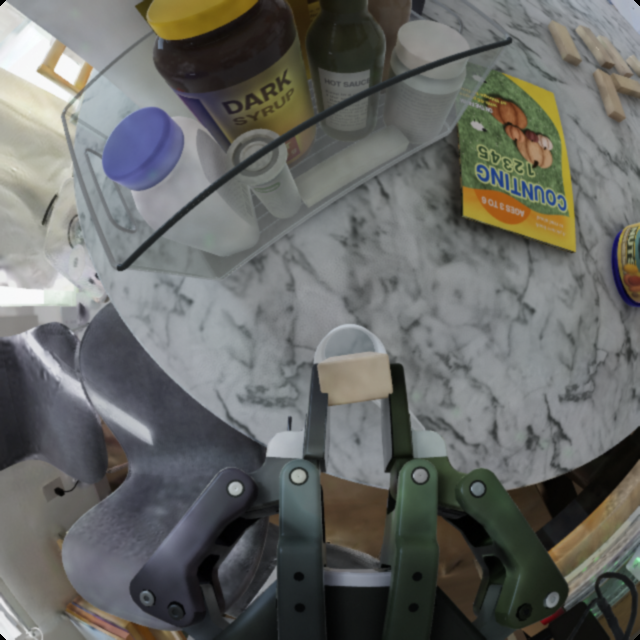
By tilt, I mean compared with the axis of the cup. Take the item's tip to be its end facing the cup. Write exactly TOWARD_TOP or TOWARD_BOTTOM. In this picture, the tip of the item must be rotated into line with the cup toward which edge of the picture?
TOWARD_TOP

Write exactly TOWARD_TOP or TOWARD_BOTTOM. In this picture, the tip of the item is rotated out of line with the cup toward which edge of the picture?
TOWARD_BOTTOM

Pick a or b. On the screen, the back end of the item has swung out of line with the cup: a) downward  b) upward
b

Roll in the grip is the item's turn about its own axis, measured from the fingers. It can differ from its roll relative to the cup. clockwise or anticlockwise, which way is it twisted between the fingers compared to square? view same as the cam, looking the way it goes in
anticlockwise

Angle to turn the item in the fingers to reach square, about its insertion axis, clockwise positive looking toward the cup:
+9°
